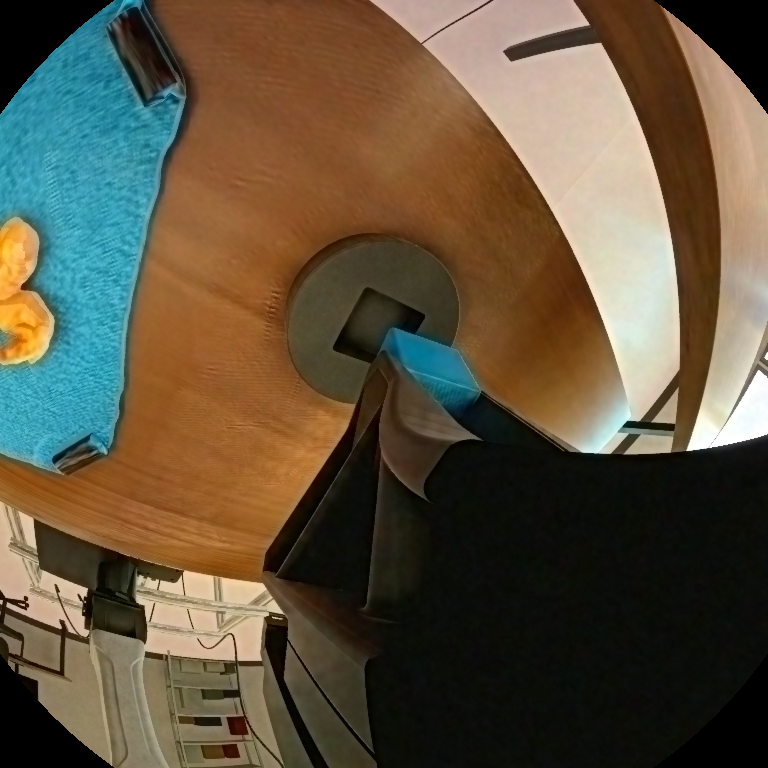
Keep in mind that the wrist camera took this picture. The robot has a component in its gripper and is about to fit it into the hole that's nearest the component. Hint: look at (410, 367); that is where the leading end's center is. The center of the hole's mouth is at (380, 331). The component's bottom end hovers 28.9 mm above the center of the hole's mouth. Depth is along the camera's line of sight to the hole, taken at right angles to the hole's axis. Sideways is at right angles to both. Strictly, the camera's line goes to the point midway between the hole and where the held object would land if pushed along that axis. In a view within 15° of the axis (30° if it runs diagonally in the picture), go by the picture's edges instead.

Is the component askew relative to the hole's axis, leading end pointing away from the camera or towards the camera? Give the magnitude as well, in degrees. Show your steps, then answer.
Leading end at (410, 367)
10 mm back along its center line: (415, 382)
If it were straight, that would be at (420, 381)
The difference has a component of 2.8 px towards the camera
At about 1.96 px/mm, that's 2.8 / 1.96 = 1.4 mm
Its rear end leans asin(1.4 / 10) = 8° that way, so its leading end points away from the camera
Final answer: 8° away
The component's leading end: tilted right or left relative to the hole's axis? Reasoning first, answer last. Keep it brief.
Leading end at (410, 367)
10 mm back along its center line: (415, 382)
If it were straight, that would be at (420, 381)
The difference has a component of 4.8 px left
At about 2.68 px/mm, that's 4.8 / 2.68 = 1.8 mm
Its rear end leans asin(1.8 / 10) = 10° that way, so its leading end points right
Final answer: right
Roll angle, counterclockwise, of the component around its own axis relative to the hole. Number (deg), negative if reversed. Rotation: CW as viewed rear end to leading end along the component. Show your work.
Across its leading end, its midline runs from (375, 357) to (442, 378)
Matched to the hole, that would run from (378, 352) to (440, 382)
So it's rolled about 8° counterclockwise
Final answer: +8
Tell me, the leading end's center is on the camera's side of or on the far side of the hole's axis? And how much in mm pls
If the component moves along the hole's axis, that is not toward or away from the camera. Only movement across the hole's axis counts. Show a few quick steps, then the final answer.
Leading end at (410, 367), hole at (380, 331)
Gap along the axis ≈ 28.9 mm
Pushed straight in, it lands at (386, 335)
Its miss has a component of 7.2 px away from the camera
Scale that way ≈ 1.81 px/mm
Offset = 7.2 / 1.81 = 4.0 mm
Final answer: 4.0 mm to the far side
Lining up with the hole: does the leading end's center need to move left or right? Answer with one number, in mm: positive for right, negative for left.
-1.5
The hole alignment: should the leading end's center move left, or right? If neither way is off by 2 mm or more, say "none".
none
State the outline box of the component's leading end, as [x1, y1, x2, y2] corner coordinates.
[362, 325, 459, 404]
